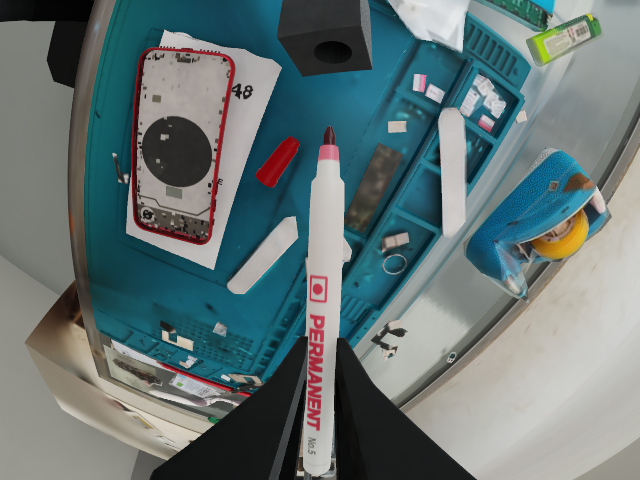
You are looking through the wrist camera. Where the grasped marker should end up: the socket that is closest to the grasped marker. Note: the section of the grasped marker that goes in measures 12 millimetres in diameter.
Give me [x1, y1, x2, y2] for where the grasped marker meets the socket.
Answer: [180, 0, 410, 230]
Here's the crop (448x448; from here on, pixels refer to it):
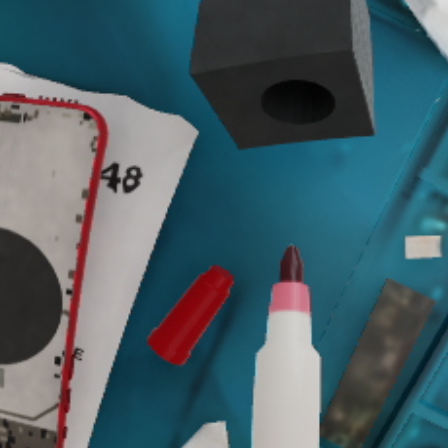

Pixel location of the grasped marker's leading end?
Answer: (291, 244)

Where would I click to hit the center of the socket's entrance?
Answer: (297, 103)

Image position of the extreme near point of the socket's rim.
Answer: (298, 79)

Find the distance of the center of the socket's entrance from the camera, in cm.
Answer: 13.3 cm

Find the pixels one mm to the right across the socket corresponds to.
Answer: 4.7

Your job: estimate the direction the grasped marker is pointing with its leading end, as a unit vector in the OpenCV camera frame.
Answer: [0.04, -1.00, -0.02]

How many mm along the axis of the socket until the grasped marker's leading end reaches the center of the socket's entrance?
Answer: 35.0 mm

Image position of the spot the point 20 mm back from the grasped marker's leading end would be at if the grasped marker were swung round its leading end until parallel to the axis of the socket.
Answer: (287, 345)

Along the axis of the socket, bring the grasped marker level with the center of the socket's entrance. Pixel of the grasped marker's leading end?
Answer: (296, 102)

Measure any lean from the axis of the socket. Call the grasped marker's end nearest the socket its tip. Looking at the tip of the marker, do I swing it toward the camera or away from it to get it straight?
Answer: Away

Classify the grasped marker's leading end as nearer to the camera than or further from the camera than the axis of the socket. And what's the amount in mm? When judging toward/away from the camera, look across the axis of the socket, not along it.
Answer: 0.2 mm nearer
